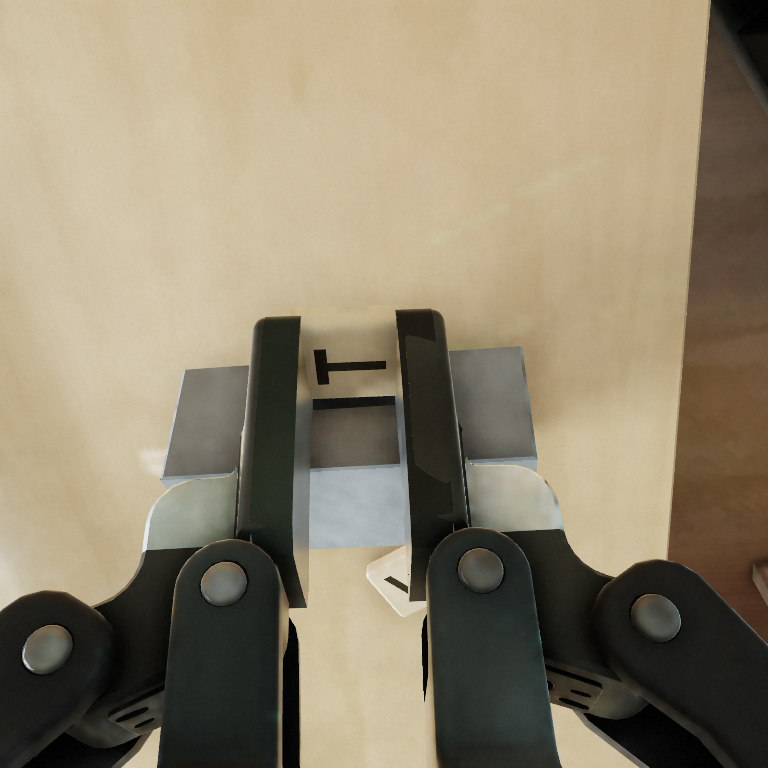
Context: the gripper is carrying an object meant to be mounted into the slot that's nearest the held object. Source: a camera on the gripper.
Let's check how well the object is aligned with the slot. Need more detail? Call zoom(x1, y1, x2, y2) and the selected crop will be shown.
zoom(250, 270, 460, 480)
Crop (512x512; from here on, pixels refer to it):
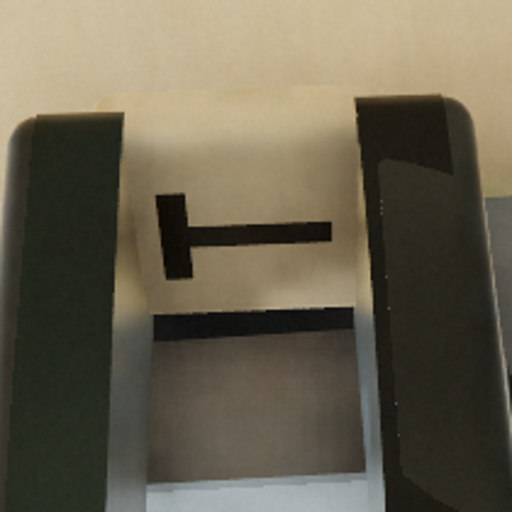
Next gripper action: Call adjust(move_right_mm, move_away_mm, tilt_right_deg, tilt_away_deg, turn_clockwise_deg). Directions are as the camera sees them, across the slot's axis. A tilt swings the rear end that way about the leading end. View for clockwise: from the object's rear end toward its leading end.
adjust(0.0, 4.7, -7, 1, 3)
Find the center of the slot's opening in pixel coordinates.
x=251, y=297
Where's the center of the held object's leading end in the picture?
x=251, y=292
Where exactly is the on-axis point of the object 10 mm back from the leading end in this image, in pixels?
x=245, y=202
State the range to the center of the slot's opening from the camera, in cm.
13.4 cm
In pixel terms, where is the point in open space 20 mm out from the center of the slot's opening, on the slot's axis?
x=205, y=121
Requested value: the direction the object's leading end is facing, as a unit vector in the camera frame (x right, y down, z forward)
[0.00, 0.60, 0.80]
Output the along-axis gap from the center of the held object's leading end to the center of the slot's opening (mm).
6.9
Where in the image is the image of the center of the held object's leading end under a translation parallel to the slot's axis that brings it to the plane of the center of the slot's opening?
x=265, y=346
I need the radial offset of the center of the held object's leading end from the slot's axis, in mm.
4.7
